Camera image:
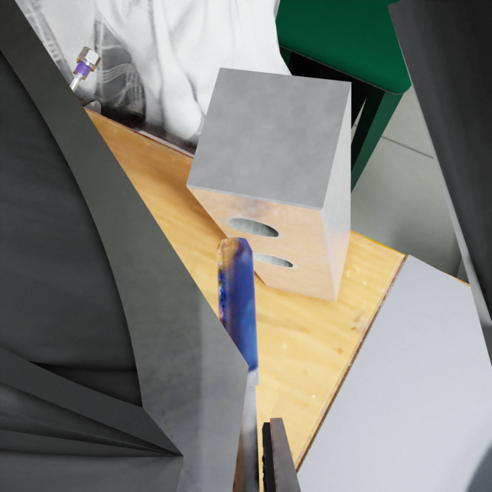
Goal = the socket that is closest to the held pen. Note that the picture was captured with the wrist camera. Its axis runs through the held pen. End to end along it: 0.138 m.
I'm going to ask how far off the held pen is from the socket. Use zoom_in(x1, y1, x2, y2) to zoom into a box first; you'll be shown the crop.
zoom_in(120, 170, 350, 400)
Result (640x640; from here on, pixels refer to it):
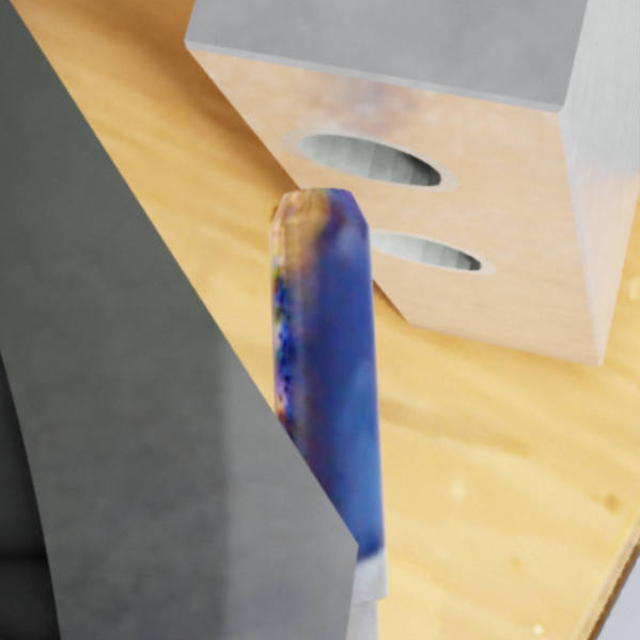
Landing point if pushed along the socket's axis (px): [328, 152]
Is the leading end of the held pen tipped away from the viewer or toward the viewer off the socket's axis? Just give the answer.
Toward
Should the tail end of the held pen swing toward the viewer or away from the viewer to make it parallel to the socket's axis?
Toward
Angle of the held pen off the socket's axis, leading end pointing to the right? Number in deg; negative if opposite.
-16.5
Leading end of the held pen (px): [318, 192]
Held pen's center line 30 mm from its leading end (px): [327, 450]
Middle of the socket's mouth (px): [370, 161]
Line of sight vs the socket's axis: 75.6°
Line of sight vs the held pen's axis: 82.2°
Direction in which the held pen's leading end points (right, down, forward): [-0.04, -0.99, 0.12]
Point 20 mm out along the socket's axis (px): [328, 324]
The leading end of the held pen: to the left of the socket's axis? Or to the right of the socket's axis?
Left
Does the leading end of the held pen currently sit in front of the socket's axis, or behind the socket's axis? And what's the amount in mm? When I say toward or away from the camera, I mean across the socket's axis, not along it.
Behind, 0.5 mm
